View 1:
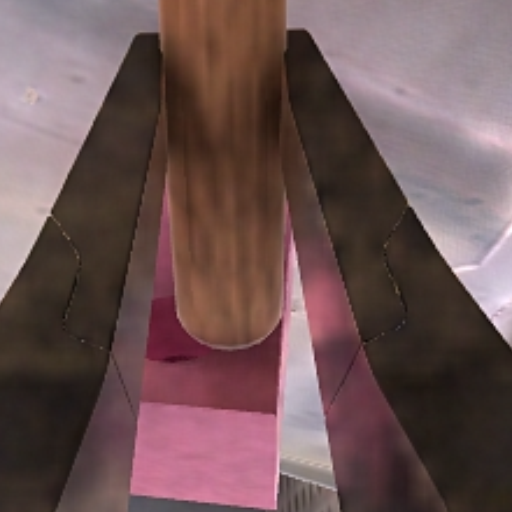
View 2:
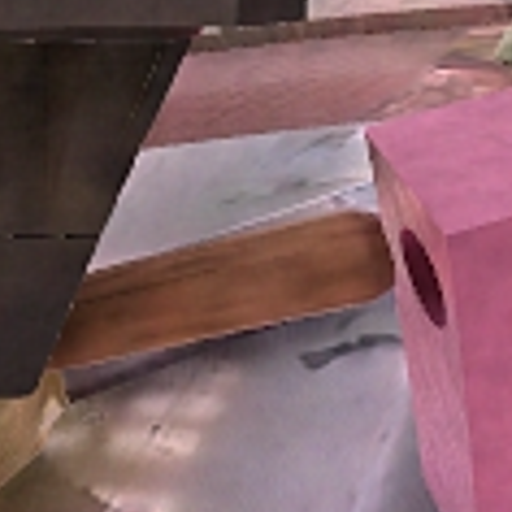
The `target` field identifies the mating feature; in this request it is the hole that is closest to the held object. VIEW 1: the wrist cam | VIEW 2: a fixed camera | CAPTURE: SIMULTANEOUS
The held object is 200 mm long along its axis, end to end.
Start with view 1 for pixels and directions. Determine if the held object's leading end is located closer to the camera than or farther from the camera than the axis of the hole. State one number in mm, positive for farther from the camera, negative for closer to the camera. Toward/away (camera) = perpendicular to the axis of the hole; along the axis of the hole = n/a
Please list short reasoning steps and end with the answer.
View 1: leading end at (229, 323), hole at (174, 328)
View 2: leading end at (386, 248), hole at (422, 277)
Let g be the gap along the axis, d the offset away from view 1's camera, and s the offset to the right in view 1
s ≈ 11.7 mm
In view 1 it looks -0.7 mm out along the axis: 0.59 g + 0.8 d - 0.04 s = -0.7
In view 2 it looks 4.5 mm out along the axis: 0.98 g + 0.09 d + 0.2 s = 4.5
Solving: g = 2.4 mm, d = -2.1 mm
Answer: -2.1

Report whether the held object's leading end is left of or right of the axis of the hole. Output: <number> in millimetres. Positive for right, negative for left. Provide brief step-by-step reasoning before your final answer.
Leading end at (229, 323), hole at (174, 328)
Gap along the axis ≈ 2.5 mm
Pushed straight in, it lands at (230, 330)
Its miss has a component of 55.8 px right
Scale that way ≈ 4.78 px/mm
Offset = 55.8 / 4.78 = 11.7 mm
Answer: 11.7

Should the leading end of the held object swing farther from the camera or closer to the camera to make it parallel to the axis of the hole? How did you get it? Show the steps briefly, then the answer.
If it were straight, the held object would be seen about 36° from end-on
It's seen about 32° from end-on
Its tail end leans 36 - 32 = 4° closer to the camera, so its leading end points farther from the camera
Answer: Closer
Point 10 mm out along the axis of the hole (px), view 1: (170, 298)
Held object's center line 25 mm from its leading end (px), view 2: (249, 279)
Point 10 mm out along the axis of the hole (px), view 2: (366, 294)
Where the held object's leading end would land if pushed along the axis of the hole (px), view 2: (399, 244)

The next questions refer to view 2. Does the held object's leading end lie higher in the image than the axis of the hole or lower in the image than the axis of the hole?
Higher

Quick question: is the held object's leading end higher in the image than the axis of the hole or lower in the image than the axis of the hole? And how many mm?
6.4 mm higher
